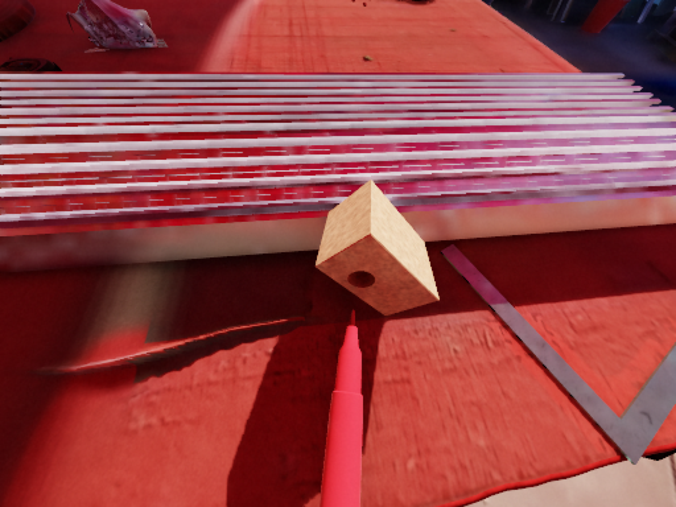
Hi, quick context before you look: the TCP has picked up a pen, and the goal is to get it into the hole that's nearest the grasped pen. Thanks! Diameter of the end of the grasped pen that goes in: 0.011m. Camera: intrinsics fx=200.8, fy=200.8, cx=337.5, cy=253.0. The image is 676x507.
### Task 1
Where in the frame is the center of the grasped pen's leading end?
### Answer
(353, 309)
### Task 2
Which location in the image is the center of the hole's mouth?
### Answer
(361, 279)
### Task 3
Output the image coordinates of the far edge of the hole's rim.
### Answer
(360, 287)
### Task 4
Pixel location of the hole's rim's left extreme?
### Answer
(347, 278)
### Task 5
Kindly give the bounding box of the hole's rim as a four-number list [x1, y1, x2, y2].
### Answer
[347, 271, 375, 287]
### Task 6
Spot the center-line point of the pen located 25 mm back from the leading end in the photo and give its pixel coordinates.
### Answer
(348, 373)
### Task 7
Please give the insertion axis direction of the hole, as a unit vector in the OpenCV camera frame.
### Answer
[0.11, -0.72, 0.69]
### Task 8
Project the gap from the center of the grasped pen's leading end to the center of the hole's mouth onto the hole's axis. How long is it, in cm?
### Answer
2.23 cm
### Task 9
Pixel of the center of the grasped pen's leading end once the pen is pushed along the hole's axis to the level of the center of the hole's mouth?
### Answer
(355, 270)
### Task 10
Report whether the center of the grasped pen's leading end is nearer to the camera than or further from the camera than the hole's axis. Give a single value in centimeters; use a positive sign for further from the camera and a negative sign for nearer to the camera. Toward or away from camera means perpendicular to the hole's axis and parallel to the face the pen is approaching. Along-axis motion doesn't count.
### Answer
-0.74
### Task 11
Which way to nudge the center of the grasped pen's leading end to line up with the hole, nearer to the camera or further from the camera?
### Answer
further
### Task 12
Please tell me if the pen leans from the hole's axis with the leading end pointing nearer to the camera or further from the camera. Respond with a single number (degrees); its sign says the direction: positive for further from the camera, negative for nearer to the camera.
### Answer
-5
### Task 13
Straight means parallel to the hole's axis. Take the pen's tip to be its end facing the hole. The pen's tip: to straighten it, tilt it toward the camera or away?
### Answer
Away, by 5°.
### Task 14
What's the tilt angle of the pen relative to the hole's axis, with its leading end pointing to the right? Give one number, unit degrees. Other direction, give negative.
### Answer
0
